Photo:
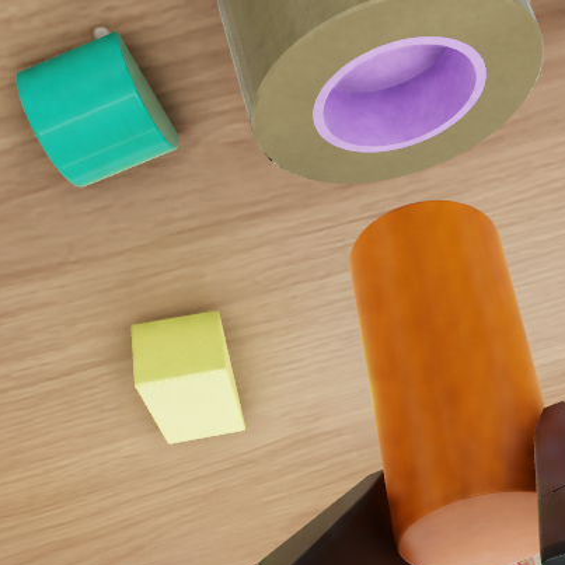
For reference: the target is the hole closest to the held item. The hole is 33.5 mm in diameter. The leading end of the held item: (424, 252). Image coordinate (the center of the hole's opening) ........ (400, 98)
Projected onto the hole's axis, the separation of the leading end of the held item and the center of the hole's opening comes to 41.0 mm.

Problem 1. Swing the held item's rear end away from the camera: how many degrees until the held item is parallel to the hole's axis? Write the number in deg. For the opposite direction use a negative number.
14
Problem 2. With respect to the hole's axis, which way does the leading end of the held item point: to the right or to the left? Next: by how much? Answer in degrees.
4° right
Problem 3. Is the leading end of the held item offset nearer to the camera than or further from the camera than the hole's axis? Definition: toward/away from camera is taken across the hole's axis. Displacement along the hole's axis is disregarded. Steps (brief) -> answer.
Leading end at (424, 252), hole at (400, 98)
Gap along the axis ≈ 41.0 mm
Pushed straight in, it lands at (368, 77)
Its miss has a component of 30.3 px nearer to the camera
Scale that way ≈ 2.85 px/mm
Offset = 30.3 / 2.85 = 10.6 mm
So: nearer
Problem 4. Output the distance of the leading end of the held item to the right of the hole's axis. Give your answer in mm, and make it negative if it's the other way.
-4.9
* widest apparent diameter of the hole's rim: 159 px
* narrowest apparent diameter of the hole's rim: 91 px
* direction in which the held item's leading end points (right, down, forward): [-0.15, -0.83, 0.54]
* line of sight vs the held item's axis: 50°
